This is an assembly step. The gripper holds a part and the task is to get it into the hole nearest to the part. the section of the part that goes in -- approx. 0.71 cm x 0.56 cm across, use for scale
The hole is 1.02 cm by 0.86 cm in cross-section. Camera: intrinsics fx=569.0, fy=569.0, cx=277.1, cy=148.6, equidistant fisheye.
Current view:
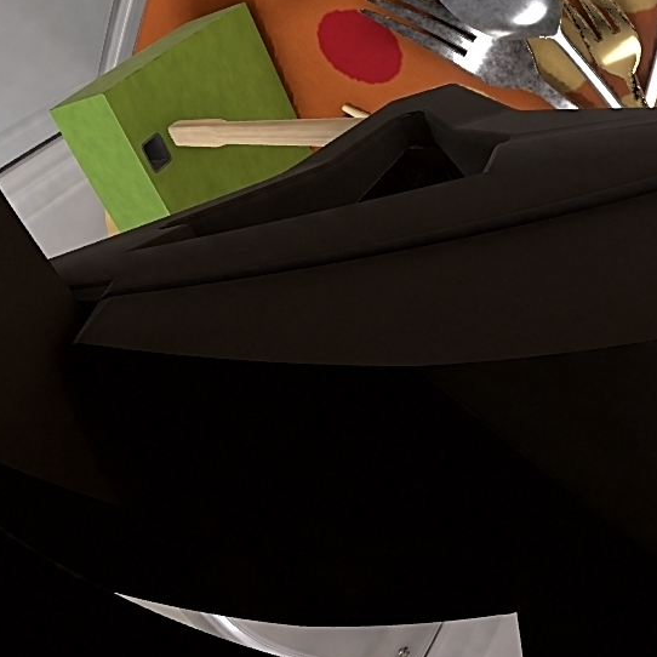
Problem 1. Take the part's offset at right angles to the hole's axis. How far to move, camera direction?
1 mm away from the camera.
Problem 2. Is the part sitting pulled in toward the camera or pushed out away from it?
Pulled in toward the camera, 1 mm.
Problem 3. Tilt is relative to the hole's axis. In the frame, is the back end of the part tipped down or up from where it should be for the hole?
down
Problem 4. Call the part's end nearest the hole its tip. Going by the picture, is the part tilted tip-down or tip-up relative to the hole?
tip-up
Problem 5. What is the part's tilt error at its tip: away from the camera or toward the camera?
The tip is off by 15° away from the camera.
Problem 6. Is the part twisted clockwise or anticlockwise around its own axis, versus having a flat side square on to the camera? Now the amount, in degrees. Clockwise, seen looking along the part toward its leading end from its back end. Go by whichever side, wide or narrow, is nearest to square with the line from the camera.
Anticlockwise, 30 deg
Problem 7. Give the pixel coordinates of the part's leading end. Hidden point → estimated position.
(177, 133)
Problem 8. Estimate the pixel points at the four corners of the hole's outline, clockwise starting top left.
(141, 146), (158, 133), (171, 158), (155, 172)
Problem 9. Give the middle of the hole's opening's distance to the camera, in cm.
19.6 cm
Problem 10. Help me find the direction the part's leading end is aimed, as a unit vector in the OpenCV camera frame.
[-0.59, -0.02, 0.81]
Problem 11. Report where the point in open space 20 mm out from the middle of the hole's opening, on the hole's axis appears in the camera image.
(195, 147)
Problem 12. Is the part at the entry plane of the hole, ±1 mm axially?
No
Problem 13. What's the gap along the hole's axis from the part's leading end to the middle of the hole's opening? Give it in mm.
14 mm
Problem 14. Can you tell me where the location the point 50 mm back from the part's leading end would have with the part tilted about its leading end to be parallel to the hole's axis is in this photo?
(300, 111)
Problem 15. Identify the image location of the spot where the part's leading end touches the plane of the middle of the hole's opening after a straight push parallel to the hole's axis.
(151, 137)
